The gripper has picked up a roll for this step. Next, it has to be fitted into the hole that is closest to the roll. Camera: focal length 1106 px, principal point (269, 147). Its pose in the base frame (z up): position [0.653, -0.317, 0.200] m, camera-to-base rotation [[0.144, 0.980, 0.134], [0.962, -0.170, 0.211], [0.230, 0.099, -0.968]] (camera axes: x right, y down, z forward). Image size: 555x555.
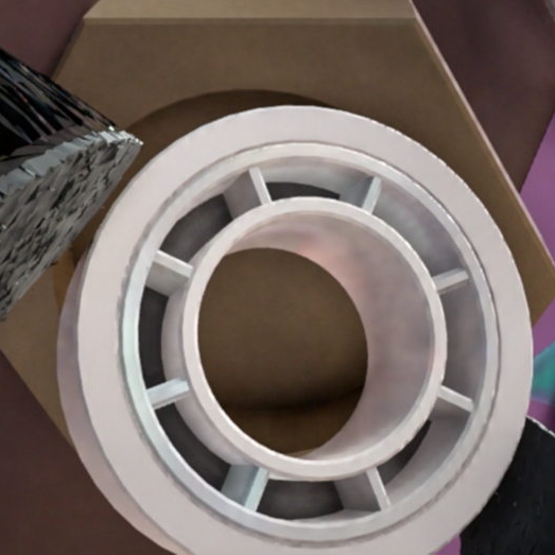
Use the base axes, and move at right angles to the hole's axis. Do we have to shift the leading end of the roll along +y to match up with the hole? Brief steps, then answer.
Move right ≈ -3.1 mm, along [0.25, 0.94, 0.25]
Move to the far side ≈ 1.0 mm, along [0.95, -0.19, -0.24]
y: -3.1 × 0.94 + 1.0 × -0.19 = -3.1 mm
So: no

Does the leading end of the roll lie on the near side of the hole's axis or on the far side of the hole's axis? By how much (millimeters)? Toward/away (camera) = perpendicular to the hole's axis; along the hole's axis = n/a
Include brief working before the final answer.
Leading end at (267, 352), hole at (252, 282)
Gap along the axis ≈ 21.0 mm
Pushed straight in, it lands at (274, 279)
Its miss has a component of 6.2 px to the near side
Scale that way ≈ 6.34 px/mm
Offset = 6.2 / 6.34 = 1.0 mm
So: 1.0 mm to the near side

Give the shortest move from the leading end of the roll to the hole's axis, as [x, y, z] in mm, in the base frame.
[0.2, -3.1, -1.0]

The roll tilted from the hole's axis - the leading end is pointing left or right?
left

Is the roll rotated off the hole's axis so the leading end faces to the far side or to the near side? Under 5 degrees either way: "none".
far side

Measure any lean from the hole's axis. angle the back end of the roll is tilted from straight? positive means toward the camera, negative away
+37°

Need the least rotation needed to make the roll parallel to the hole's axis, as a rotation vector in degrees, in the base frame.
[23, 31, 5]

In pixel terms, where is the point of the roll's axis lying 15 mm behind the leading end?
(302, 339)

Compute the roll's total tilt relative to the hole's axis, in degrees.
39
